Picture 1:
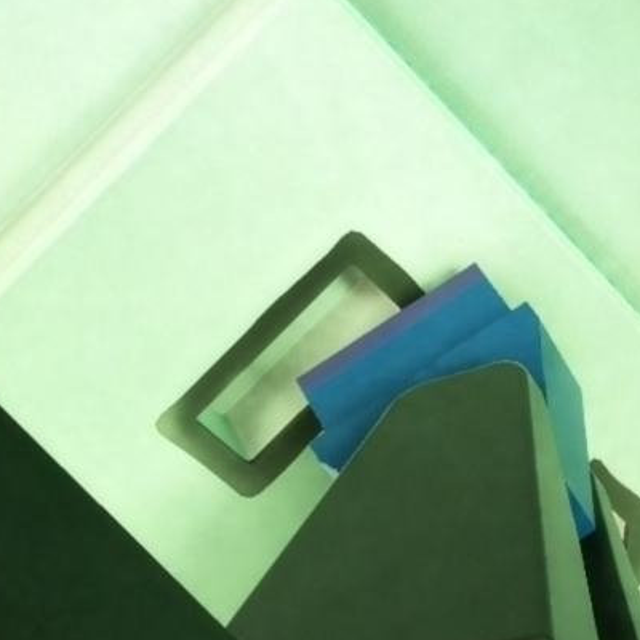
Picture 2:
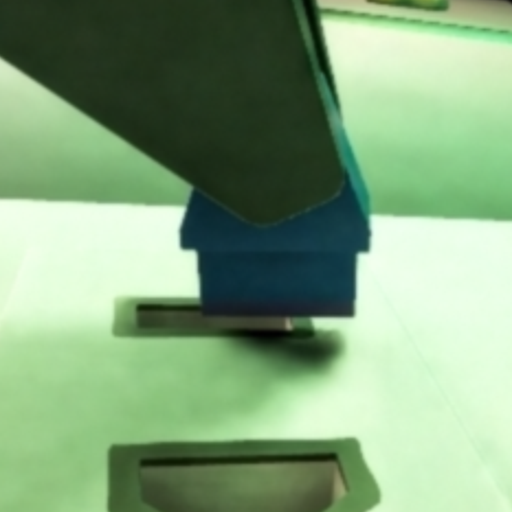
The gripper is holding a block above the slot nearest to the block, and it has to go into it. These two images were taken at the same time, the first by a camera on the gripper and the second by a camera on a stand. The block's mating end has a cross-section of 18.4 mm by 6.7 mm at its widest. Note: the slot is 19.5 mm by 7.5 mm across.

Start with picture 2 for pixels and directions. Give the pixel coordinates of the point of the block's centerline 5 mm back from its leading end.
(279, 266)
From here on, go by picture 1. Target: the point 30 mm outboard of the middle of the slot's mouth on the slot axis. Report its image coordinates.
(411, 531)
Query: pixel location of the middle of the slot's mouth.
(300, 366)
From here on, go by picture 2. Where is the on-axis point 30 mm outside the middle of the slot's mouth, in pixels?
(217, 60)
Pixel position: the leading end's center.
(280, 302)
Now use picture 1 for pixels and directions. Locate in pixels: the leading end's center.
(401, 344)
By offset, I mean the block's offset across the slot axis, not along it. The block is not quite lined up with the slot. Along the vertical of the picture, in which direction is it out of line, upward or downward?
Upward
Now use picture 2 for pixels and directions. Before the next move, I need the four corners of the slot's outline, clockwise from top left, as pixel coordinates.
(135, 303), (287, 306), (295, 329), (134, 328)
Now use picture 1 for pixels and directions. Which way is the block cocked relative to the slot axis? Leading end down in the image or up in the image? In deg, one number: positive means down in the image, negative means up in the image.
-10.7
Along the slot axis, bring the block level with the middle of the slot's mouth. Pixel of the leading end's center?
(389, 328)
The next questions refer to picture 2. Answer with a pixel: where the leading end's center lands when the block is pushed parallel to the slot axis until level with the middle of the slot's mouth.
(279, 328)
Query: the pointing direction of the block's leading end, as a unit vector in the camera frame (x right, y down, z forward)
[-0.04, 0.75, 0.66]
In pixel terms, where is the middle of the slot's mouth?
(214, 316)
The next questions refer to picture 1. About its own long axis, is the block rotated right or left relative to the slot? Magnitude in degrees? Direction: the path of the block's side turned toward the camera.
Right, 10.2°
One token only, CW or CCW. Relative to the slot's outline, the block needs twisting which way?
CCW
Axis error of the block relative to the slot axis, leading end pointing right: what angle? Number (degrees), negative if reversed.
-1.3
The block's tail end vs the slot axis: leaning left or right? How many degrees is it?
Right, 1.3°
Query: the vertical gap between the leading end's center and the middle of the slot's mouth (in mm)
4 mm
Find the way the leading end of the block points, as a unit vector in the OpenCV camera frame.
[-0.36, -0.56, 0.74]
